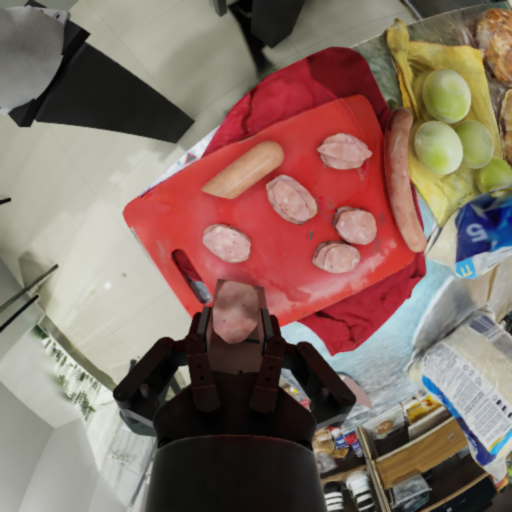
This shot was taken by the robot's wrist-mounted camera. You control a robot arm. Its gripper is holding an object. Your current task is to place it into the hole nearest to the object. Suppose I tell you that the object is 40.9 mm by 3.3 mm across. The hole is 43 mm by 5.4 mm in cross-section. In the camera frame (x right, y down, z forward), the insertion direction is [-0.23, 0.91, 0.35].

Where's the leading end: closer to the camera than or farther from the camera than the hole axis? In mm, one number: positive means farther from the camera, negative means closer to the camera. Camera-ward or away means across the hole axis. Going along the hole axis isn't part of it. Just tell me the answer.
-10.3

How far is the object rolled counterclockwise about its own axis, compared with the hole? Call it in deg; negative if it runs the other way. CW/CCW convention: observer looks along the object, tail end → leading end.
20

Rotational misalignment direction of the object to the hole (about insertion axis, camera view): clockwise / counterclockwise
counterclockwise

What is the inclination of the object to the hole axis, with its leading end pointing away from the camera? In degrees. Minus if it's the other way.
3

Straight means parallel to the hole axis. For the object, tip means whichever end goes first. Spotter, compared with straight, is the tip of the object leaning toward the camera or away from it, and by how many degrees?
Away from the camera, 3°

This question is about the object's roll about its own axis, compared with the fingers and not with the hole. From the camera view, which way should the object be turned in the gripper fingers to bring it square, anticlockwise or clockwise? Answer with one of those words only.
clockwise

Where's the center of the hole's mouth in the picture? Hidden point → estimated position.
(240, 339)

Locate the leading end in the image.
(237, 342)

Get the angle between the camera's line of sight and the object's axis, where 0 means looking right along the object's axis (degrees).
48°

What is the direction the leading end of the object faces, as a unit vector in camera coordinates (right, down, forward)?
[0.00, 0.93, 0.38]

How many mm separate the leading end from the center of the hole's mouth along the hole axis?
4.1 mm

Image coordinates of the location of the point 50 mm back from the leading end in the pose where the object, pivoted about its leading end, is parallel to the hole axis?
(249, 296)

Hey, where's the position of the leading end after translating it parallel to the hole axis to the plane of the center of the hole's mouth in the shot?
(236, 345)

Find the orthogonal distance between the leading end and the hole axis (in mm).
10.5 mm
